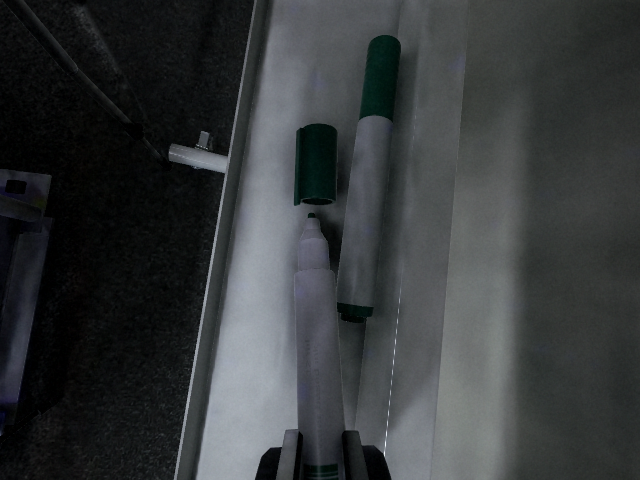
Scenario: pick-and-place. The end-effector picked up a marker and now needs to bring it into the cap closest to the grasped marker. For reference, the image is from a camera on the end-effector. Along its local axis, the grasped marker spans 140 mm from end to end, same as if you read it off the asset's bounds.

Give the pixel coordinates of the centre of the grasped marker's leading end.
[311, 213]
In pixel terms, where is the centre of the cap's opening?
[317, 201]
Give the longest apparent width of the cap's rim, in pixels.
30
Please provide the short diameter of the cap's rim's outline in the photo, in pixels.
6
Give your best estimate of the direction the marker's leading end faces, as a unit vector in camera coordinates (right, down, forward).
[-0.05, -0.91, 0.40]
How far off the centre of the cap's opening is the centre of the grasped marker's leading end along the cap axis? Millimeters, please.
4.7 mm
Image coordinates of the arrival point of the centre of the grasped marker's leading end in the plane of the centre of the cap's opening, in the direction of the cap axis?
[311, 203]
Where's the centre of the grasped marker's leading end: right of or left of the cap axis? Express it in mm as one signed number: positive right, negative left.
-2.6
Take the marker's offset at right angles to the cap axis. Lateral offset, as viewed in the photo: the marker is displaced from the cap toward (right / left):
Left
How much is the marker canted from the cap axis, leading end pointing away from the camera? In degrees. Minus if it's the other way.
+19
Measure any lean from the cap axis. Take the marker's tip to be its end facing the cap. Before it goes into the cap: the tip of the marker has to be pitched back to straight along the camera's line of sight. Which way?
Toward the lens
